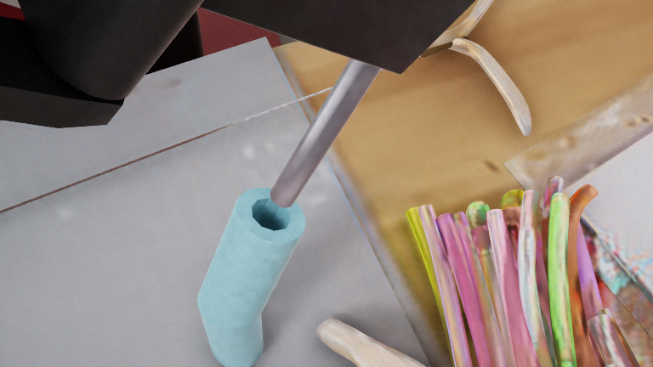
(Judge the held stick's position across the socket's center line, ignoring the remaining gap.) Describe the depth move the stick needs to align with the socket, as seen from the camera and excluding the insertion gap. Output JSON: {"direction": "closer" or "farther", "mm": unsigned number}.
{"direction": "farther", "mm": 4.1}

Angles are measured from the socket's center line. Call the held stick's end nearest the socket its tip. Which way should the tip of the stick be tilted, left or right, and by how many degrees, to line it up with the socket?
Right, 4.9 degrees

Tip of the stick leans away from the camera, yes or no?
Yes

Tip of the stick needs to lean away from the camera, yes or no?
No
